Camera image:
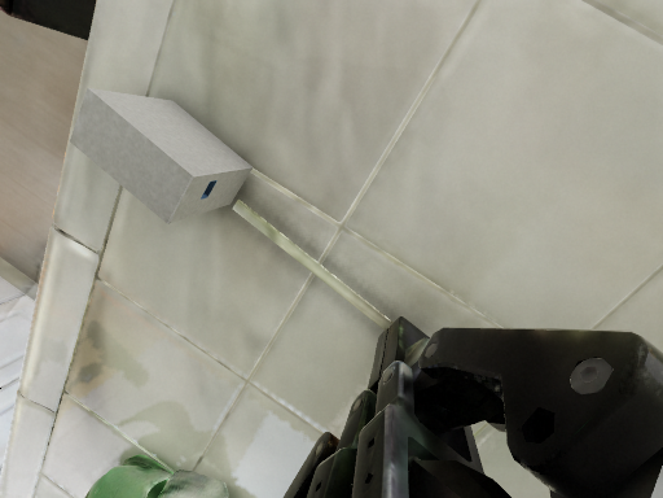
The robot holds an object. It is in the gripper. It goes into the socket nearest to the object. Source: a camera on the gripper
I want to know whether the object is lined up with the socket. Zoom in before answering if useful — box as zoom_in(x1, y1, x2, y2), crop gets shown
zoom_in(180, 170, 310, 300)
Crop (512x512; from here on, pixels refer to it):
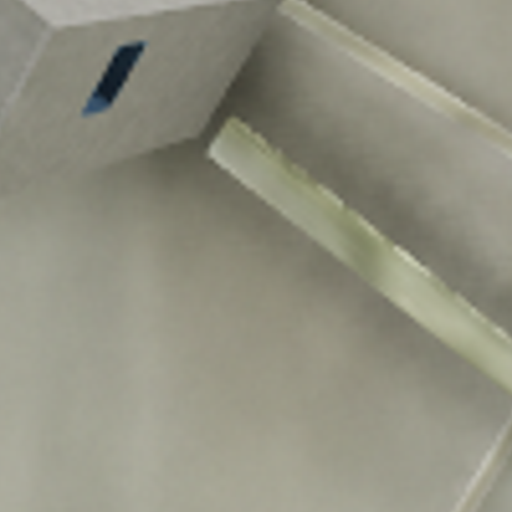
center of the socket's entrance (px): (114, 78)
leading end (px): (220, 135)
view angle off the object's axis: 74.5°
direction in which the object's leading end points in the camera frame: [-0.78, -0.62, -0.02]
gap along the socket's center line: 9.2 mm
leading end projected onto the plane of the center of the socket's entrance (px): (155, 80)

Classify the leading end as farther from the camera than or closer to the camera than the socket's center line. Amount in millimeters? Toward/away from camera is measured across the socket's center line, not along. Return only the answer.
8.6 mm farther

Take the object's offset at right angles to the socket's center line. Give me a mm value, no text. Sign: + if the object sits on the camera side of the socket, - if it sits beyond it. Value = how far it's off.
-8.6

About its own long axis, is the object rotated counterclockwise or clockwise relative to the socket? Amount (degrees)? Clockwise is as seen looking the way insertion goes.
Hard to tell from this view: probably between 21.0° clockwise and 28.0° counterclockwise. A closer look or another angle would help.
